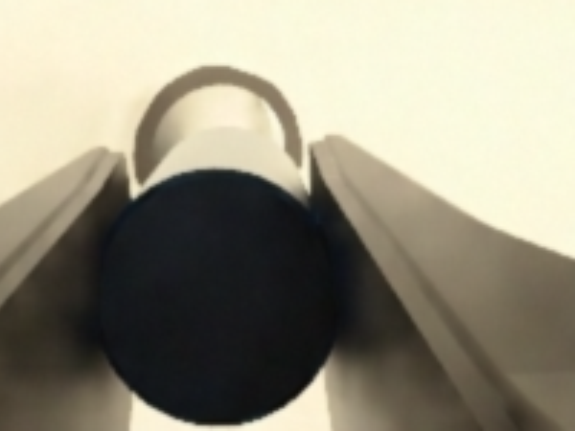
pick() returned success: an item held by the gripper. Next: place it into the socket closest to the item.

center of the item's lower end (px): (227, 206)
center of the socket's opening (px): (219, 153)
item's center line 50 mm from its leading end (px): (216, 297)
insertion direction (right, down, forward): [-0.16, -0.03, 0.99]
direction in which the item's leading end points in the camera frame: [0.04, 0.13, 0.99]
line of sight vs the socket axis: 17°
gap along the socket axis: 32 mm
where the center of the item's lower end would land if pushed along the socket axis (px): (179, 137)

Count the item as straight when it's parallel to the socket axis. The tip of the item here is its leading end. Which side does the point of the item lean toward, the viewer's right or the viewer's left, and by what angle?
The viewer's right, 12°

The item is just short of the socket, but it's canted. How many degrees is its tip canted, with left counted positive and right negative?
-12°

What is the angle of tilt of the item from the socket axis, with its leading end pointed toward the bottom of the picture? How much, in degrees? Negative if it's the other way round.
+9

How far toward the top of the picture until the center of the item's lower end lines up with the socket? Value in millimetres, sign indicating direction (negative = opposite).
-2
